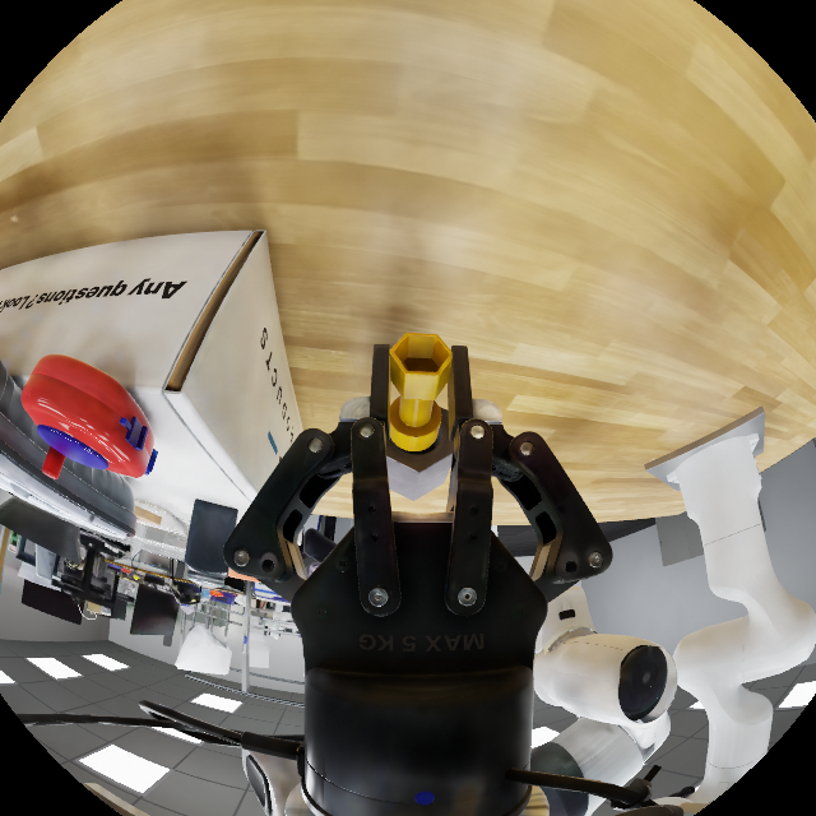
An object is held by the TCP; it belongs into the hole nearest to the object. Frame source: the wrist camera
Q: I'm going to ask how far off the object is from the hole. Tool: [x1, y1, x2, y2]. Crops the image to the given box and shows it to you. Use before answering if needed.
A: [340, 330, 510, 500]
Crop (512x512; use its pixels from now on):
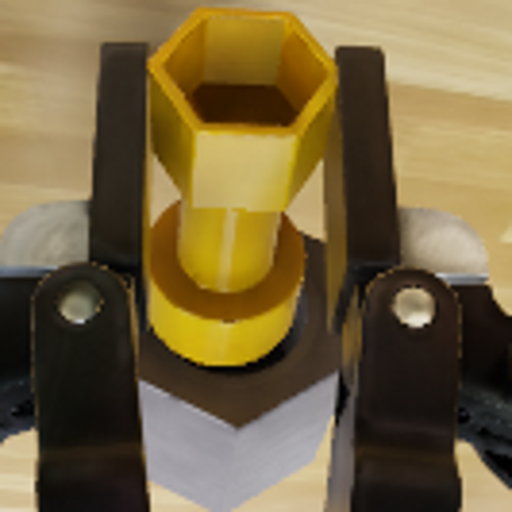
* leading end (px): (220, 300)
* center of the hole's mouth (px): (231, 305)
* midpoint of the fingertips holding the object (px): (240, 83)
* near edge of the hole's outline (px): (222, 375)
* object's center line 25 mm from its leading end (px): (228, 227)
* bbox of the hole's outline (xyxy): [154, 240, 307, 375]
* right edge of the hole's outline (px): (307, 315)
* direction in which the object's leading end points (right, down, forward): [-0.04, 0.56, 0.83]
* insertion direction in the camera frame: [-0.04, 0.53, 0.85]
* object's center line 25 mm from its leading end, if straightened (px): (228, 230)
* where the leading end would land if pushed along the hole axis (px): (219, 306)
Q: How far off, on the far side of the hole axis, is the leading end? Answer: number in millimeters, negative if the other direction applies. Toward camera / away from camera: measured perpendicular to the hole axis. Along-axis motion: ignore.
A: 0
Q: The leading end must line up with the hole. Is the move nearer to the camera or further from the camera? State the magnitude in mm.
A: 0 mm
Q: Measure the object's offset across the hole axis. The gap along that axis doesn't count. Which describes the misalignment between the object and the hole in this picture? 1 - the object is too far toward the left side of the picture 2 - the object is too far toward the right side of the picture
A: 1
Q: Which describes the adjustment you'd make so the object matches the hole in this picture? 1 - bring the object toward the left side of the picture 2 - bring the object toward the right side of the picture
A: 2
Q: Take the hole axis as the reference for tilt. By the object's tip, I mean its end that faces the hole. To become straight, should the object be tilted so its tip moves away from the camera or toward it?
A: It should be tilted so its tip moves away from the camera.
